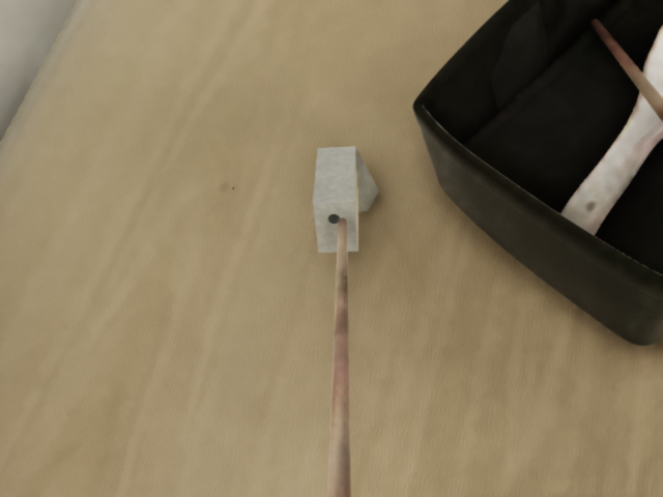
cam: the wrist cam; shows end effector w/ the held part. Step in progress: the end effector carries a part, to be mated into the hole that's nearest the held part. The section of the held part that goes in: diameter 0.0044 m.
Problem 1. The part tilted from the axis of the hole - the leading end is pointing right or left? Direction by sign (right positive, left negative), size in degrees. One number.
0
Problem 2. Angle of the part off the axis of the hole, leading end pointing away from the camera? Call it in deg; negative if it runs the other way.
7
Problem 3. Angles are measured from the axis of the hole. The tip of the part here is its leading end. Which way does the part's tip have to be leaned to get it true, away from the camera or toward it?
Toward
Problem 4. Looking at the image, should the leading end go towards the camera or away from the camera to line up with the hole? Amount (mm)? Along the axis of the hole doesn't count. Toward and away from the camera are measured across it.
towards, 0.4 mm
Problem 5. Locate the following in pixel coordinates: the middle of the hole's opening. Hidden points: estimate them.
(334, 219)
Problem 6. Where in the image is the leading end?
(342, 220)
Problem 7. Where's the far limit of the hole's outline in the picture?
(333, 223)
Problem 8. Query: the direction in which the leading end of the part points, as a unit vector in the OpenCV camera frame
[0.02, -0.54, 0.84]
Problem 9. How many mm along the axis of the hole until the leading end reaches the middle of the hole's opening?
0.5 mm
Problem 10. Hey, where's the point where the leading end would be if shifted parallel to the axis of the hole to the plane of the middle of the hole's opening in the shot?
(342, 220)
